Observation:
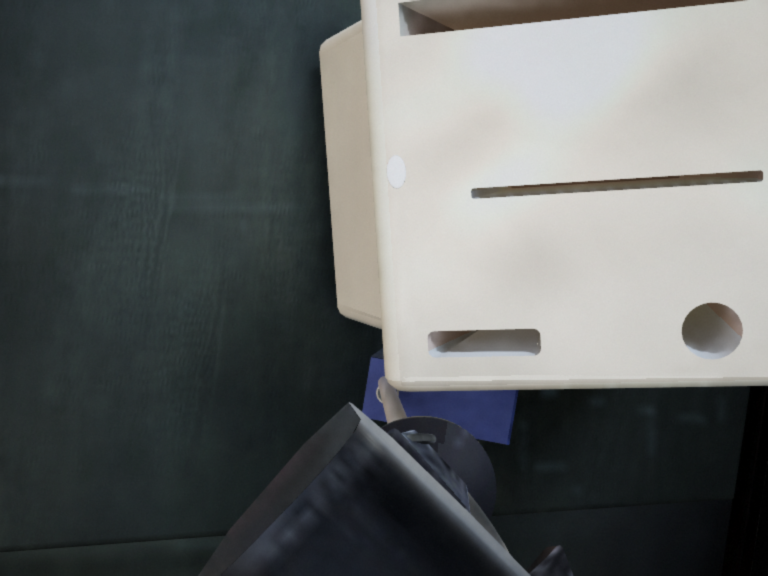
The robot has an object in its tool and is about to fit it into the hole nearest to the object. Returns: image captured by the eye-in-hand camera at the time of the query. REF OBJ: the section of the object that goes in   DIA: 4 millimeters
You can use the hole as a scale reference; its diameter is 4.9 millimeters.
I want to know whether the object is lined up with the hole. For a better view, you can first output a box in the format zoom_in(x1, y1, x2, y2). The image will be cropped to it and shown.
zoom_in(330, 330, 430, 430)
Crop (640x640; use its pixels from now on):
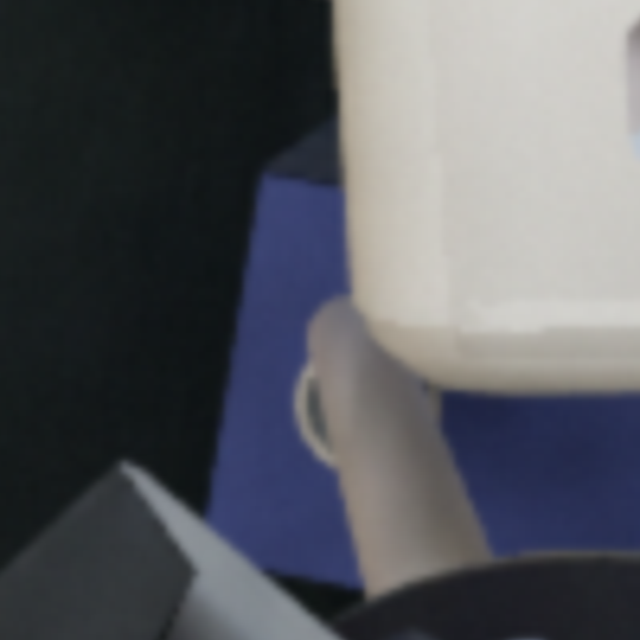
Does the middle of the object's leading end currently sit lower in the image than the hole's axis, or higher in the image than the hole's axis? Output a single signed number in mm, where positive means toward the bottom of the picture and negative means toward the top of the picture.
-2.8
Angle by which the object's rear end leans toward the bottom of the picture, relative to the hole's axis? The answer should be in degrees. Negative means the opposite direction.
4
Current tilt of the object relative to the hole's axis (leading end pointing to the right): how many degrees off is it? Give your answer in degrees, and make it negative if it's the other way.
-12
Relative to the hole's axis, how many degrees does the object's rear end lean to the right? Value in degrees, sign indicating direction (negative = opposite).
12
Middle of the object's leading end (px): [351, 334]
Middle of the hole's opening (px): [367, 404]
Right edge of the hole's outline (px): [430, 405]
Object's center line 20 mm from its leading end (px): [390, 457]
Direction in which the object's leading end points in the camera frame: [-0.07, -0.11, 0.99]
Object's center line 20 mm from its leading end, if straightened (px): [273, 413]
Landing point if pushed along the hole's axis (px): [352, 333]
